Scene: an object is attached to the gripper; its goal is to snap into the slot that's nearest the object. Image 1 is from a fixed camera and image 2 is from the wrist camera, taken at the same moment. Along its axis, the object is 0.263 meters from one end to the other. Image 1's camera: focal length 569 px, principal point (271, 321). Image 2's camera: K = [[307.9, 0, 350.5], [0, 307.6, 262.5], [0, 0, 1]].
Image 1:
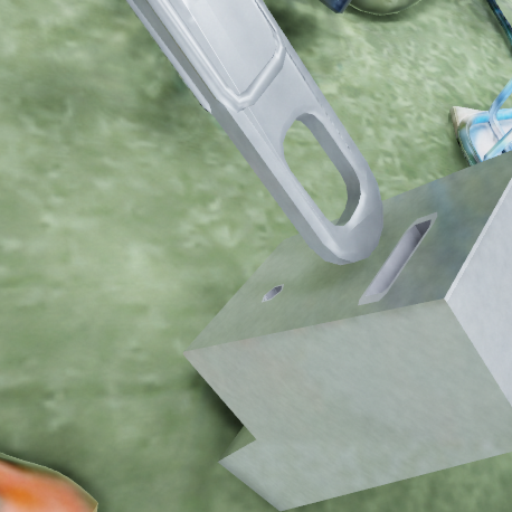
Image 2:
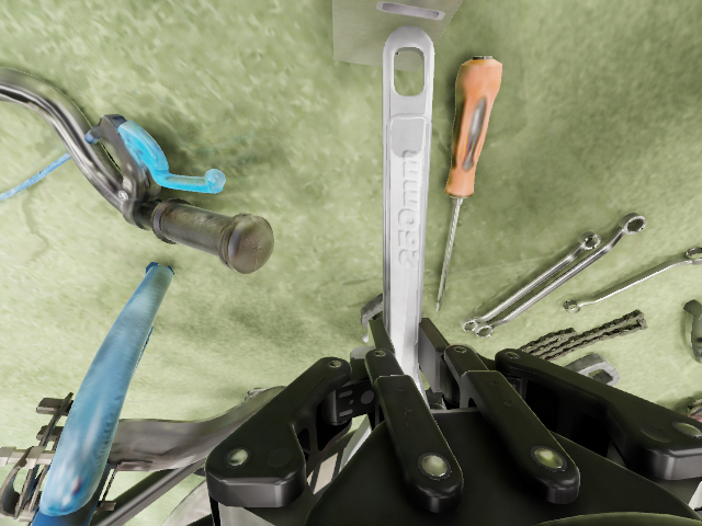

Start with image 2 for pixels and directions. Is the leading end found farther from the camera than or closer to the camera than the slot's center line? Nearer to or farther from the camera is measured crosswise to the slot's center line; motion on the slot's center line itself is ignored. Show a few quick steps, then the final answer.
Image 2: leading end at (408, 27), slot at (410, 11)
Image 1: leading end at (370, 247), slot at (399, 256)
Let g be the gap along the axis, d the offset away from image 2's camera, and s the offset to the right in image 2
s ≈ 0.2 mm
In image 2 it looks 5.9 mm out along the axis: 0.89 g + 0.46 d = 5.9
In image 1 it looks -4.1 mm across the axis (right is positive): -0.86 d - 0.51 s = -4.1
Solving: g = 4.2 mm, d = 4.6 mm
Final answer: farther
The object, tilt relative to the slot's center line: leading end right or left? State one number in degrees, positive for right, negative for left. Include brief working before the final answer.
Leading end at (408, 27)
50 mm back along its center line: (405, 139)
If it were straight, that would be at (392, 140)
The difference has a component of 12.8 px right
At about 2.03 px/mm, that's 12.8 / 2.03 = 6.3 mm
Its back end leans asin(6.3 / 50) = 7° that way, so its leading end points left
Final answer: -7
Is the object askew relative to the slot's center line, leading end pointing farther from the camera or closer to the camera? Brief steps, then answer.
If it were straight, the object would be seen about 64° from end-on
It's seen about 61° from end-on
Its back end leans 64 - 61 = 3° closer to the camera, so its leading end points farther from the camera
Final answer: farther
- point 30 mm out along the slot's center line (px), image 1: (320, 131)
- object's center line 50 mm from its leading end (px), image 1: (222, 30)
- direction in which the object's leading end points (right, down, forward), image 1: [0.58, 0.67, 0.46]
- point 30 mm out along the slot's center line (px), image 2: (400, 84)
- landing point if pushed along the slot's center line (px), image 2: (410, 17)
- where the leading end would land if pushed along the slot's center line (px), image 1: (380, 263)
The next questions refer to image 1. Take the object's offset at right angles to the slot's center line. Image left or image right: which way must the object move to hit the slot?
Image right
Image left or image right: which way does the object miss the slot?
Image left
